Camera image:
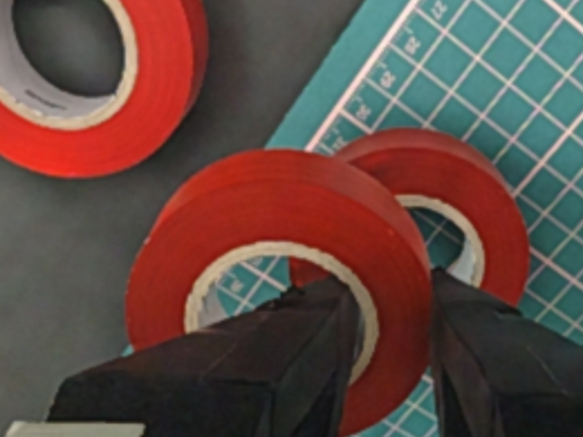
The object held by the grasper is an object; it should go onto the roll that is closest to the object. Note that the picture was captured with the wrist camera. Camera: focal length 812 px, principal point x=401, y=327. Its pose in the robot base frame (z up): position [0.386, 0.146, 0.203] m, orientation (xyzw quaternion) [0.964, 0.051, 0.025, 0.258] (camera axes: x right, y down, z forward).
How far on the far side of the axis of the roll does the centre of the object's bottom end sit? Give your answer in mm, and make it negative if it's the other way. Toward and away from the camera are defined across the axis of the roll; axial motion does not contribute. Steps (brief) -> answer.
Leading end at x=291, y=283, roll at x=408, y=267
Gap along the axis ≈ 27.1 mm
Pushed straight on, it lands at x=302, y=233
Its miss has a component of 26.9 px to the near side
Scale that way ≈ 3.72 px/mm
Offset = 26.9 / 3.72 = 7.2 mm
Final answer: -7.2
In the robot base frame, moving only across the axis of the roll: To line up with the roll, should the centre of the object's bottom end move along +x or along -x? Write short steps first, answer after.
Move right ≈ 26.4 mm, along [1.00, 0.02, 0.00]
Move to the far side ≈ 7.2 mm, along [0.02, -1.00, 0.00]
x: 26.4 × 1.0 + 7.2 × 0.02 = 26.5 mm
Final answer: +x
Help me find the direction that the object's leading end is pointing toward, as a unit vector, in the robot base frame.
[-0.01, 0.01, -1.00]
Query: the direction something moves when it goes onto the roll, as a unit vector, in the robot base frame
[0.00, 0.00, -1.00]
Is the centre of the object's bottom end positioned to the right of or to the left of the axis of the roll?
left
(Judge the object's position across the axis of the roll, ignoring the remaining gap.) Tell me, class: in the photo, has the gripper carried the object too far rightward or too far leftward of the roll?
It has carried it too far leftward.
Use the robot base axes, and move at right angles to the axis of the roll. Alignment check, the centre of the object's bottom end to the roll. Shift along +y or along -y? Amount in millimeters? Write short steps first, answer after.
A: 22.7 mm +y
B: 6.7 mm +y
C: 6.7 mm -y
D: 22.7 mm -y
Move right ≈ 26.4 mm, along [1.00, 0.02, 0.00]
Move to the far side ≈ 7.2 mm, along [0.02, -1.00, 0.00]
y: 26.4 × 0.02 + 7.2 × -1.0 = -6.7 mm
Final answer: C
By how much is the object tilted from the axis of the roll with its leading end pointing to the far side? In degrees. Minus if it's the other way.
-1
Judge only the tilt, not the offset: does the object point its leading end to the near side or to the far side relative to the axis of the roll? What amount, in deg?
near side, 1°
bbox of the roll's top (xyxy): [288, 149, 531, 368]
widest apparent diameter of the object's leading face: 283 px
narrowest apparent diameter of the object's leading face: 249 px
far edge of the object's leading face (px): x=288, y=399
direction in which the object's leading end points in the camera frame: [-0.03, -0.51, 0.86]
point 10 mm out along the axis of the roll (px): x=409, y=286
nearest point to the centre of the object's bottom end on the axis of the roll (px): x=411, y=321
